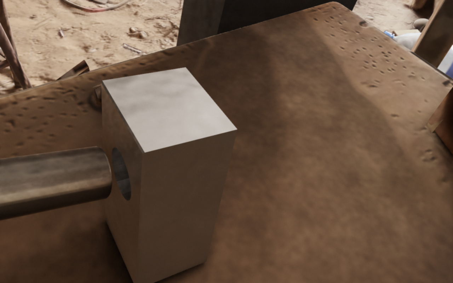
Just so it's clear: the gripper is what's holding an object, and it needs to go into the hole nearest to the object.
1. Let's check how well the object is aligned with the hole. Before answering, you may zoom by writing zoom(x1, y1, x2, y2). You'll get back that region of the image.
zoom(0, 30, 210, 240)
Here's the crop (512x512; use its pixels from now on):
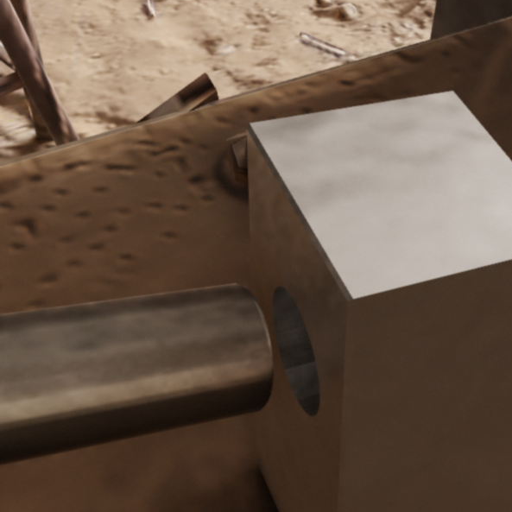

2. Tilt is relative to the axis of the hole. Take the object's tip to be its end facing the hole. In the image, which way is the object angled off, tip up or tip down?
Tip down

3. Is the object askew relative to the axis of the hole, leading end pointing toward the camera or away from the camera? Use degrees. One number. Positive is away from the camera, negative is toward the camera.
+8

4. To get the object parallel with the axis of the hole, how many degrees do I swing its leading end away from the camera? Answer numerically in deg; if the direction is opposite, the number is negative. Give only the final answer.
-8

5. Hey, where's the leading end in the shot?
[248, 347]

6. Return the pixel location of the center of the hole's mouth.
[295, 351]

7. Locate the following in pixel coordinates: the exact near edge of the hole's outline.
[312, 347]

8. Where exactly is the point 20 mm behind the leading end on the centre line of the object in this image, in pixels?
[113, 370]

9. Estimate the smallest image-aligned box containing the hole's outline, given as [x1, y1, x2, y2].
[272, 286, 319, 416]

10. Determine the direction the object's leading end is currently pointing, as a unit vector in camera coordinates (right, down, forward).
[0.80, -0.12, 0.59]

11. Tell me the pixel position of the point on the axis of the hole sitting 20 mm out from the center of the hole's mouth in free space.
[164, 386]

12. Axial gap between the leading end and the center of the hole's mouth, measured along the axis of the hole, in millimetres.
6.6 mm

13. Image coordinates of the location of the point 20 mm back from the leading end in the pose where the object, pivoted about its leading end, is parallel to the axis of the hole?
[113, 382]

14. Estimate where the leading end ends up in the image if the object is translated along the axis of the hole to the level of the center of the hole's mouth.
[290, 336]
